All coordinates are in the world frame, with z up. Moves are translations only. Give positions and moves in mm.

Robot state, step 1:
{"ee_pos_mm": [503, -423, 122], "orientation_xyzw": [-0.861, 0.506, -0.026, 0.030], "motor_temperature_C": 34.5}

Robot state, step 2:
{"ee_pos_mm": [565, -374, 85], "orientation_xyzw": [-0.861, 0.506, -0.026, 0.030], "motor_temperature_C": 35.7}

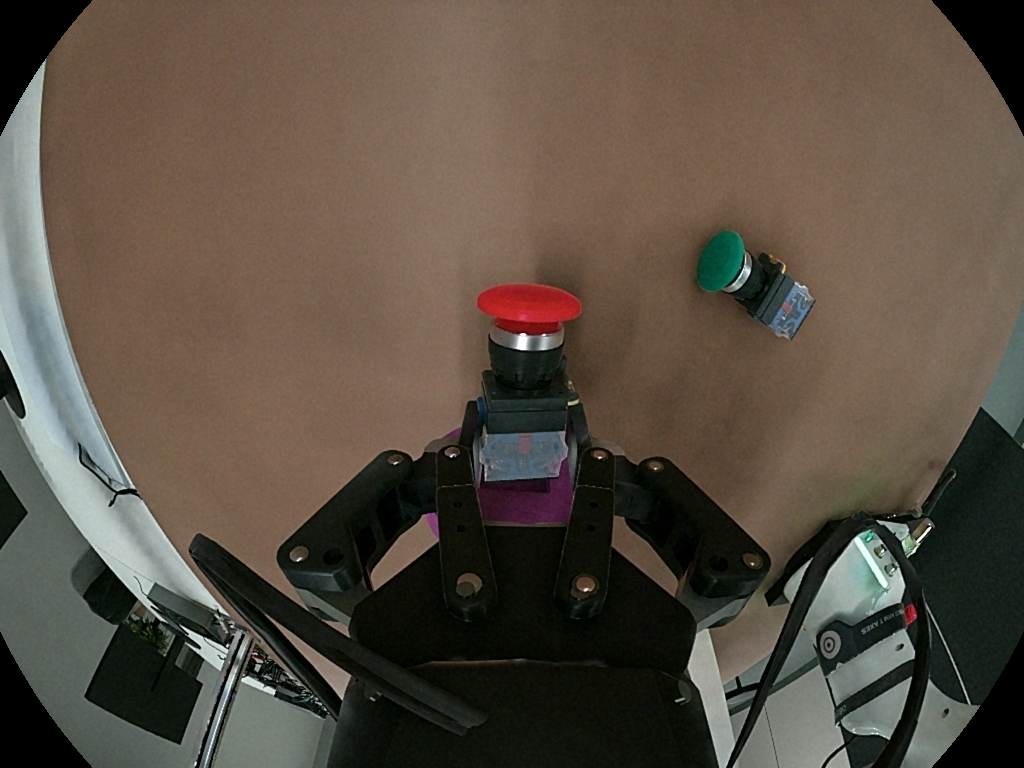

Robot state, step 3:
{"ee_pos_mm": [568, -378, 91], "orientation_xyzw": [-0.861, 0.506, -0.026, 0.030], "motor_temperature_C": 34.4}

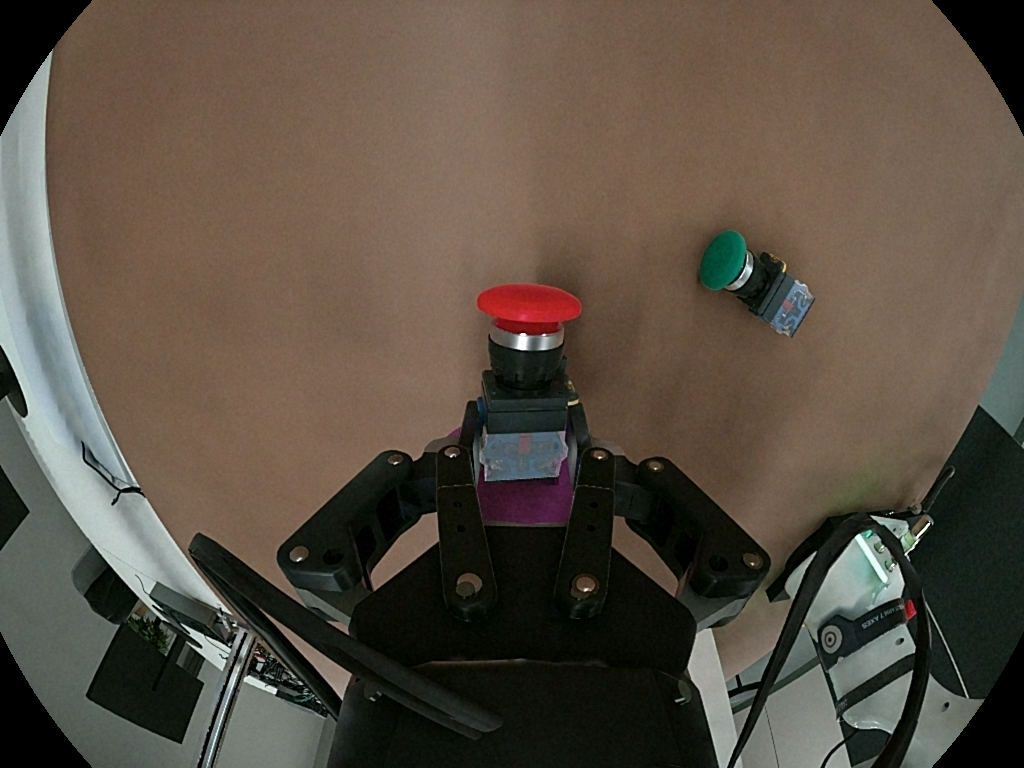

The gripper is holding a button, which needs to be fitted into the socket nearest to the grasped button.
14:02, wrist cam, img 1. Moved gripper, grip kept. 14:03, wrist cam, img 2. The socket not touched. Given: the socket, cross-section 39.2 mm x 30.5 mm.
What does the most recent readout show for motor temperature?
34.4 C
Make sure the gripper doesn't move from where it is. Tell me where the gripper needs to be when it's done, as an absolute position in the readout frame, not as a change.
[568, -378, 91]
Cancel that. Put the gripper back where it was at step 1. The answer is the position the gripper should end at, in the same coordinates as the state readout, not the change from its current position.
[503, -423, 122]
